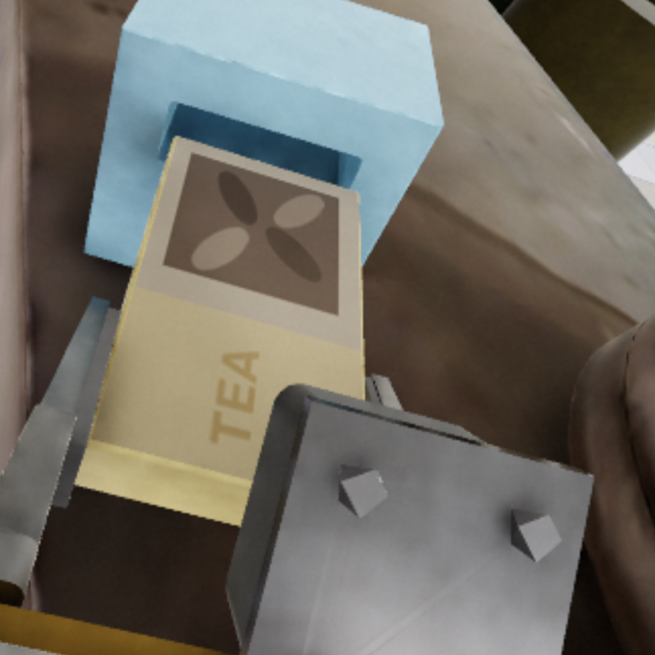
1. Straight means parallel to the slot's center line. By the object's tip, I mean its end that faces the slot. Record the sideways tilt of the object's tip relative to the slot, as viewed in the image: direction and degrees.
Left, 2.0°

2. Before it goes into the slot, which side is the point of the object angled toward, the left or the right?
It's angled toward the left.

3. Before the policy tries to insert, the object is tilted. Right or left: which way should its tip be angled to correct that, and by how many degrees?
Right, 2.0 degrees

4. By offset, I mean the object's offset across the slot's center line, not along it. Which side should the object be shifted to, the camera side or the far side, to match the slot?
The camera side, 4.1 mm.

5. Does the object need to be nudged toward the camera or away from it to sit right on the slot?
Toward it

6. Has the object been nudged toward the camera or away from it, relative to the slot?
Away from it

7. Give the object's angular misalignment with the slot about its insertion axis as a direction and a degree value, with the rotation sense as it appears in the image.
clockwise 3.0 deg

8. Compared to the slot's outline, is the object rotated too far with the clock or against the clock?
with

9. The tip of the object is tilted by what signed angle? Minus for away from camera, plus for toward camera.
+3.1°

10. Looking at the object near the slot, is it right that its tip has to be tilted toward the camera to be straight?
No

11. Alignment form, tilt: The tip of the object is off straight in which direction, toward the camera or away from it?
The tip is off straight by 3.1° toward the camera.

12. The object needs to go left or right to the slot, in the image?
Left
